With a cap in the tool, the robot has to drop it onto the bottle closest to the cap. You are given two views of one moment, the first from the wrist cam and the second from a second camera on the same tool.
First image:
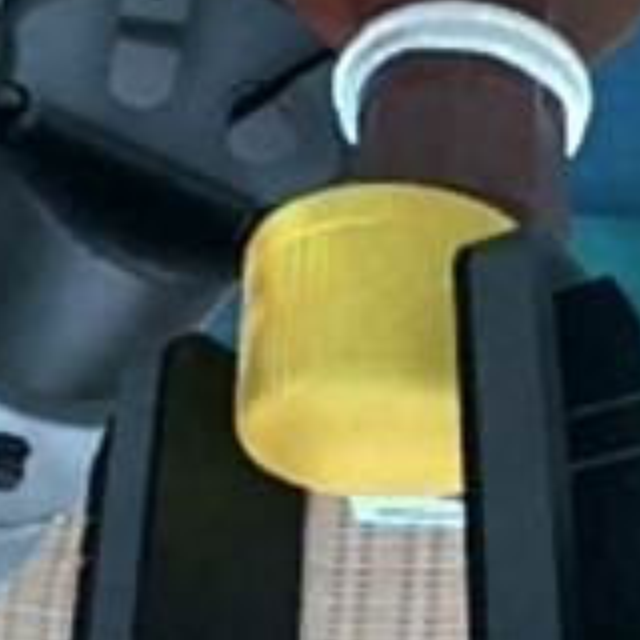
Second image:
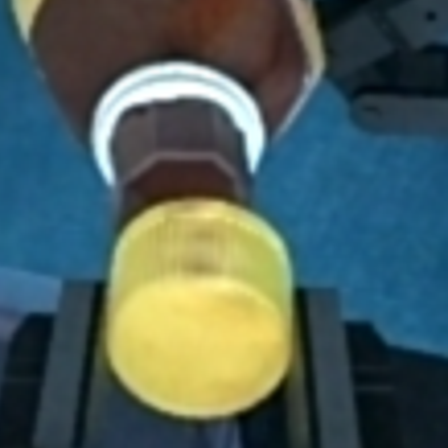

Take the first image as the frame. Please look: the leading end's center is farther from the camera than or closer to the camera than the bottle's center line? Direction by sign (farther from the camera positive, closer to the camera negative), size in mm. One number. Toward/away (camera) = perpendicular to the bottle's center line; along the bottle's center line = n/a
-6
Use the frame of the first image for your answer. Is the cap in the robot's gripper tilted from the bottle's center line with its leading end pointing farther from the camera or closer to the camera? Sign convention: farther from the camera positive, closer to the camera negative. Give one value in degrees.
1.6
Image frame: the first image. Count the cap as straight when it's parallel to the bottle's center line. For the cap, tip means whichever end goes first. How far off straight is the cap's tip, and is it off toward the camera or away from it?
1.6°, away from the camera
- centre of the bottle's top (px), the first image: (455, 243)
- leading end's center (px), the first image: (394, 267)
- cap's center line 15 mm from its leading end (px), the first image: (395, 402)
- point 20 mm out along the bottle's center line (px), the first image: (445, 413)
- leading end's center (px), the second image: (198, 272)
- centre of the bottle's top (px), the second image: (182, 208)
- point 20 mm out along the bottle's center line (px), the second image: (189, 290)
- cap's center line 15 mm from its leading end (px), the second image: (195, 334)
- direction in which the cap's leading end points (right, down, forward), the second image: [0.02, -0.65, 0.76]
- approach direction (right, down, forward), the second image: [-0.07, -0.67, 0.74]
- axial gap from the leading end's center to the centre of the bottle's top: 7 mm
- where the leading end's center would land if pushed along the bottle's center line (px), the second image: (196, 245)
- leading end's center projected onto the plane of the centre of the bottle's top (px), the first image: (399, 210)
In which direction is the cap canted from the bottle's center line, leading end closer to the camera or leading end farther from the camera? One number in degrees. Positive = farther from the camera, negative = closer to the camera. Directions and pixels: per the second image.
1.7
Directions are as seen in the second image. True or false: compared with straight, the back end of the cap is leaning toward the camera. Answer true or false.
true
